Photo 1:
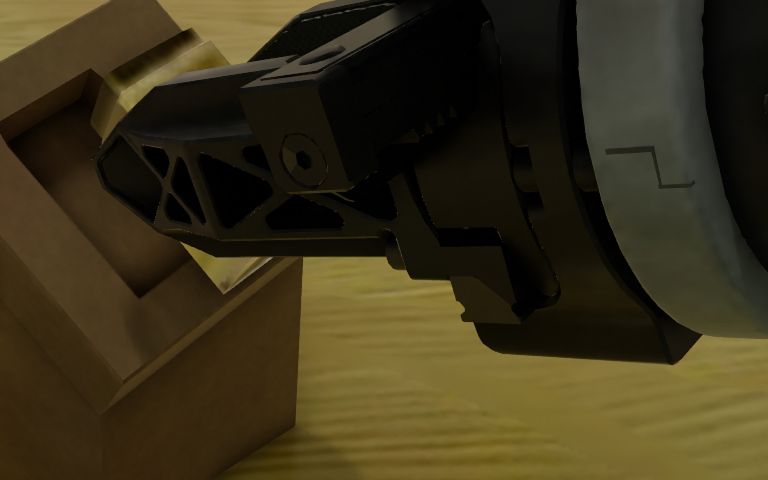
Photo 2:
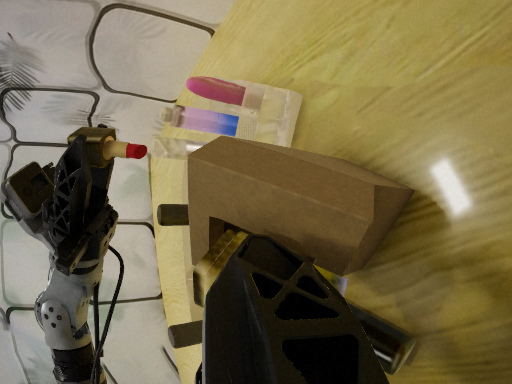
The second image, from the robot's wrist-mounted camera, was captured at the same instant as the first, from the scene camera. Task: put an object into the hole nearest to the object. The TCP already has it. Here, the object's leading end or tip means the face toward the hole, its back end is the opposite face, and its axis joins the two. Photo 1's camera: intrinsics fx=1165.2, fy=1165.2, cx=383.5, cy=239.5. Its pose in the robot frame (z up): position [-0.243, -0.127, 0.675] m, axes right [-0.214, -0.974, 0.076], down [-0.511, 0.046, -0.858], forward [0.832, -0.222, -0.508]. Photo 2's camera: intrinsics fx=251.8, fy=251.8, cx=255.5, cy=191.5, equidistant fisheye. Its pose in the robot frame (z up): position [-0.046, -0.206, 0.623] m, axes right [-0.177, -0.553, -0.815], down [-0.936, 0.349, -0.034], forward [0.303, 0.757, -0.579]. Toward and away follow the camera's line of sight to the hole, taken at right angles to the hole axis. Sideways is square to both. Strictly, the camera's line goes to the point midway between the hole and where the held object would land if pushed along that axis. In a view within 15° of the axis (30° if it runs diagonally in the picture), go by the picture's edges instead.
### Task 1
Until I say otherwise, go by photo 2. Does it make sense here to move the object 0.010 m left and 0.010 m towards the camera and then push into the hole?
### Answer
Not yet. That move goes the wrong way. Move the object 0.010 m left and 0.010 m away from the camera. Then push it straight in.
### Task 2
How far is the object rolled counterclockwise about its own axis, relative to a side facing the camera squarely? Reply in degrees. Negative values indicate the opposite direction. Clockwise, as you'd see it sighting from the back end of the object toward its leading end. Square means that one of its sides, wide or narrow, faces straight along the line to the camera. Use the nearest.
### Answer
4.5
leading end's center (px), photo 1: (197, 183)
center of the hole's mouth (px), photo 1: (115, 179)
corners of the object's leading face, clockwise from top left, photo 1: (85, 129), (173, 78), (304, 235), (222, 295)
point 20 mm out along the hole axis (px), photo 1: (137, 133)
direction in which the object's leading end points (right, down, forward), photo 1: [-0.38, 0.38, 0.84]
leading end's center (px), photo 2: (280, 273)
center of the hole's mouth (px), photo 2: (256, 258)
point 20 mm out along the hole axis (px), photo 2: (231, 297)
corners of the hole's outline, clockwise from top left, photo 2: (209, 214), (318, 258), (300, 297), (208, 256)
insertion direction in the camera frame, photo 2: [0.41, -0.47, 0.78]
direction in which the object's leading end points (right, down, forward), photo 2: [0.43, -0.45, 0.78]
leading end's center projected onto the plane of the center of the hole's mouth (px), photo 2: (289, 255)
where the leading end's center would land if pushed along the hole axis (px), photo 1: (186, 201)
